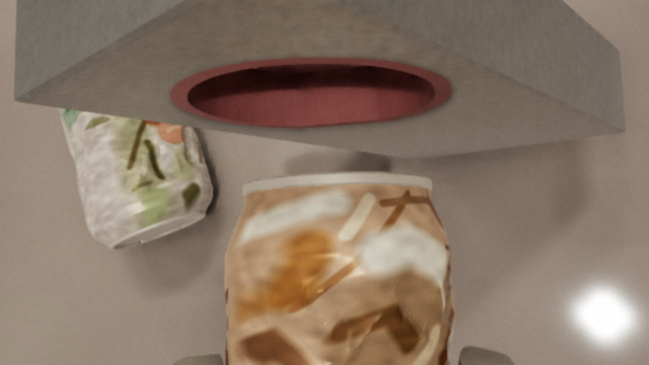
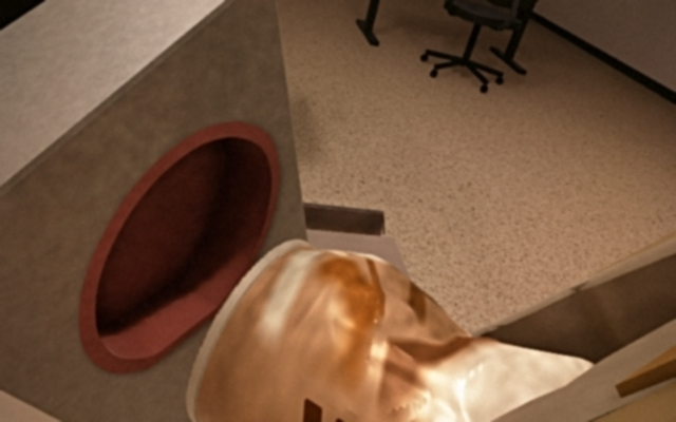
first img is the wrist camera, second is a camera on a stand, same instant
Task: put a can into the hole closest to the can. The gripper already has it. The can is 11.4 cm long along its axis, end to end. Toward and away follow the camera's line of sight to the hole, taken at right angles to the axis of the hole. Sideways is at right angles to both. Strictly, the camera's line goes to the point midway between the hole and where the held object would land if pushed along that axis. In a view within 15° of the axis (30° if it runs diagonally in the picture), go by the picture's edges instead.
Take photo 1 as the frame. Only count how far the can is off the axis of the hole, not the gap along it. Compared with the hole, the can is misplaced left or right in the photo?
Right
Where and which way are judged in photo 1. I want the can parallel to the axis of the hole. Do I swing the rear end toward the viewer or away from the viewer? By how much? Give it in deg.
away, 1 degree
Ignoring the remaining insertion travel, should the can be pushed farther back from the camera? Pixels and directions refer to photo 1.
No.
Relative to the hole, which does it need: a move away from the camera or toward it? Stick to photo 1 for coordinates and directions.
toward
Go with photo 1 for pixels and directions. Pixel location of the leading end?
(336, 183)
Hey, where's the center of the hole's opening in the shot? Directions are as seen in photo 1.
(312, 101)
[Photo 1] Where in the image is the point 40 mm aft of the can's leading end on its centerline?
(340, 323)
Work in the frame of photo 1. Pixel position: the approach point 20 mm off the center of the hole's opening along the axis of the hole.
(314, 176)
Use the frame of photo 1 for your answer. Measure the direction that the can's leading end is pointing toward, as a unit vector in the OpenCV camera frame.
[-0.03, -0.99, 0.11]
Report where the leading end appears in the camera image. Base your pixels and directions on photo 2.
(255, 329)
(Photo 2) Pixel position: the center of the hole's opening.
(198, 249)
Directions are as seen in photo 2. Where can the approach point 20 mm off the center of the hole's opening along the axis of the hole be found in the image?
(258, 285)
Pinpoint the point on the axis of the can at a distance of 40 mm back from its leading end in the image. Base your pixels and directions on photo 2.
(385, 406)
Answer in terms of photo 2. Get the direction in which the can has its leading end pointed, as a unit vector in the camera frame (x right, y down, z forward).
[-0.86, -0.41, 0.32]
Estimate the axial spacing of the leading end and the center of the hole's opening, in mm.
21 mm
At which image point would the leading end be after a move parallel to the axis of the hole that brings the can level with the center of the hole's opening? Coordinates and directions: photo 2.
(197, 292)
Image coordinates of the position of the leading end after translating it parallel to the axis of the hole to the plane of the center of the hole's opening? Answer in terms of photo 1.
(334, 114)
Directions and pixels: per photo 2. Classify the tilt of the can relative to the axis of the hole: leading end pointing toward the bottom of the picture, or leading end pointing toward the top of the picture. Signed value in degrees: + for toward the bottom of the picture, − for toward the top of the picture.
1
